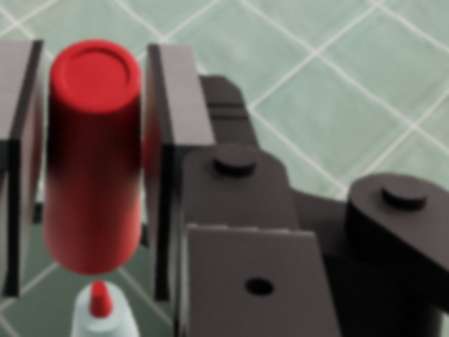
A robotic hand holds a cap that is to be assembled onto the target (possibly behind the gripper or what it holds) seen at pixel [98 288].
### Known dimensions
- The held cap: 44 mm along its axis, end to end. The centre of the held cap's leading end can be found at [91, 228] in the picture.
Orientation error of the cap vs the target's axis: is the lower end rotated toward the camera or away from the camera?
away
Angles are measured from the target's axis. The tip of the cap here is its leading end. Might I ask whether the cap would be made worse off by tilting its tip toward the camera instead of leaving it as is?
No
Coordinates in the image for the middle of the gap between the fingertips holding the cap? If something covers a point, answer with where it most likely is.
[93, 117]
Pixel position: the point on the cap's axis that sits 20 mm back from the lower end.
[93, 166]
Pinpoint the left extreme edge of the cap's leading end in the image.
[42, 234]
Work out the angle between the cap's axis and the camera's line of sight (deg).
29
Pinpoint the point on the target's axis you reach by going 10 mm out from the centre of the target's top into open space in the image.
[95, 261]
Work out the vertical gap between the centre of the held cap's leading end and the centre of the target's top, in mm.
21
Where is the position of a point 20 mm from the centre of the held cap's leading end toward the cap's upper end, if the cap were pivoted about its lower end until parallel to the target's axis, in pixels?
[83, 162]
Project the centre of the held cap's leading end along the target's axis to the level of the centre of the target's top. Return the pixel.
[99, 288]
